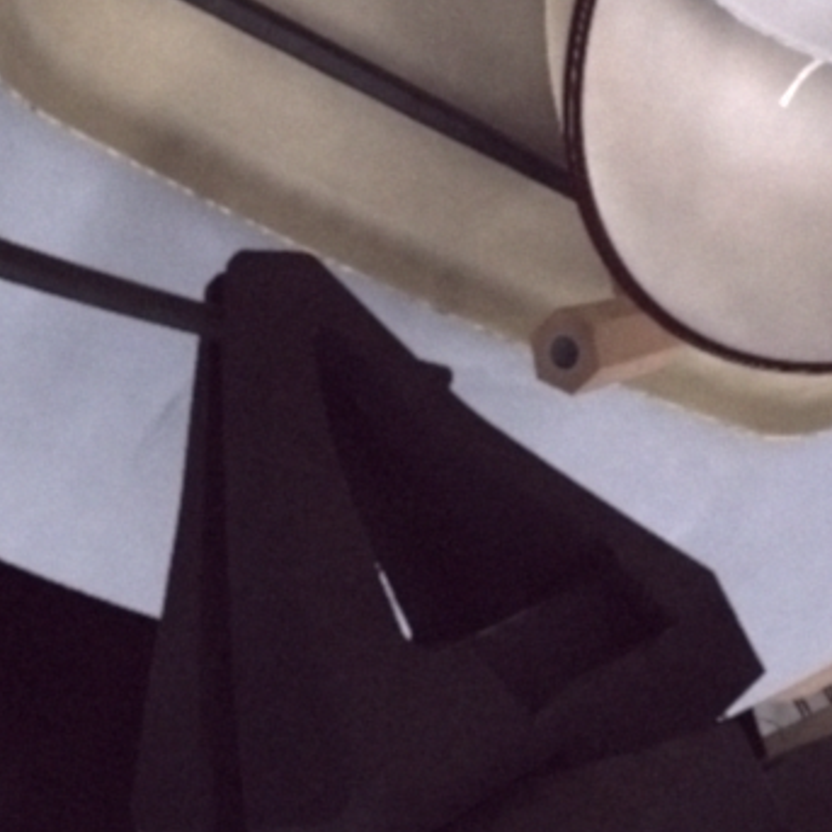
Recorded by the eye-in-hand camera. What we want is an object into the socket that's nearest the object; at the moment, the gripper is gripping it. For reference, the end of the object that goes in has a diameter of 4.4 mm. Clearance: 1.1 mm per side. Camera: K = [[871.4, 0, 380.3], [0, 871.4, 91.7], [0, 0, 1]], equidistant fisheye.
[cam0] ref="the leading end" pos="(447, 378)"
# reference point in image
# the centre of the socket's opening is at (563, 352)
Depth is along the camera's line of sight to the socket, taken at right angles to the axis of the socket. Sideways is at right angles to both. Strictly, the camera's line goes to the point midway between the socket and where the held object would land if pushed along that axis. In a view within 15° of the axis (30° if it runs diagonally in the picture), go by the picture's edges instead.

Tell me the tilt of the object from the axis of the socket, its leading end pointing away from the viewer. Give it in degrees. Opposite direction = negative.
-5
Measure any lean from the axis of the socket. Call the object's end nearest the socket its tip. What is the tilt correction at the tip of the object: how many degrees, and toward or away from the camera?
5° away from the camera
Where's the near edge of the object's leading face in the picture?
(456, 376)
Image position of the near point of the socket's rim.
(578, 349)
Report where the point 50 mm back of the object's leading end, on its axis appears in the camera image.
(154, 305)
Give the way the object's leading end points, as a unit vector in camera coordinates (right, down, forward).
[0.79, 0.36, 0.50]
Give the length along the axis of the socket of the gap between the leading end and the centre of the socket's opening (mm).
33 mm
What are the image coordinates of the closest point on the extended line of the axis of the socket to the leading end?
(447, 379)
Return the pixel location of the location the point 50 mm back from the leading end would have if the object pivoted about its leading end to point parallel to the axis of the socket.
(170, 426)
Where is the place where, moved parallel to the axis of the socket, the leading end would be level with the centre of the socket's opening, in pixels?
(563, 352)
